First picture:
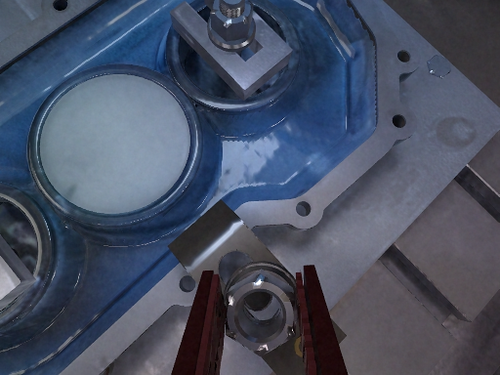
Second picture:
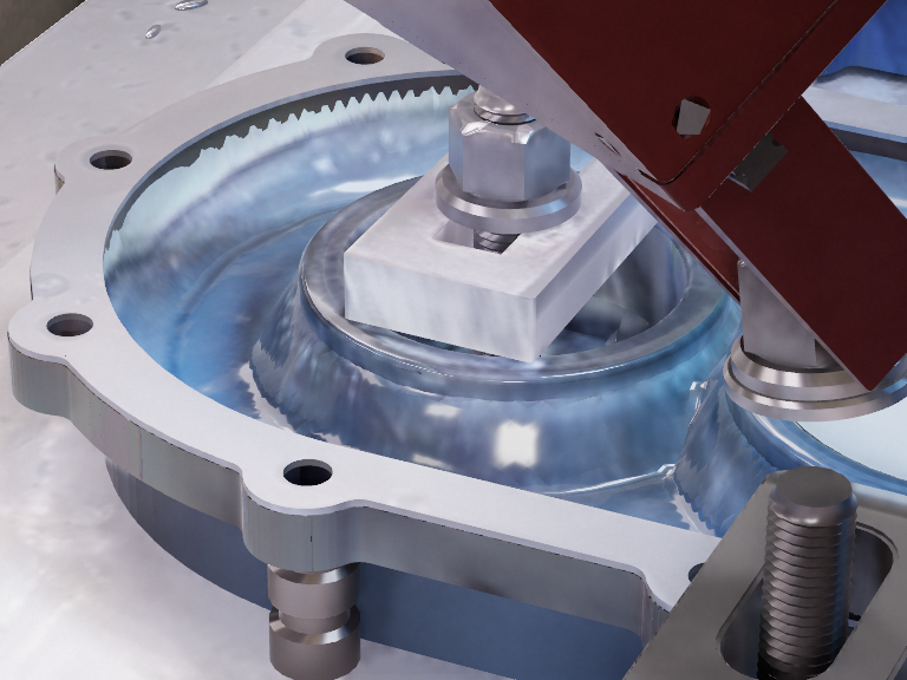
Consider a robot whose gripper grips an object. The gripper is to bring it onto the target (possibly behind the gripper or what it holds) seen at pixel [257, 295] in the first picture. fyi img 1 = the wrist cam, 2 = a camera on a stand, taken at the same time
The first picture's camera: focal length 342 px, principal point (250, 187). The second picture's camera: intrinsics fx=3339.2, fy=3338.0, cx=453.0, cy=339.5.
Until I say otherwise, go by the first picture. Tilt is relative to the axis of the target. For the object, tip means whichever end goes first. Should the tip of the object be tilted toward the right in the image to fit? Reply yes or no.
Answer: no
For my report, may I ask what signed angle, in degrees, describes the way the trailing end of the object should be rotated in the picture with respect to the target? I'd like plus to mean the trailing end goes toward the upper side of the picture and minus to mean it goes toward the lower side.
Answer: +4.2°
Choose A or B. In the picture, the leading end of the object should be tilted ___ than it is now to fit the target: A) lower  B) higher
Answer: A
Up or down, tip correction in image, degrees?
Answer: Down 4.2°
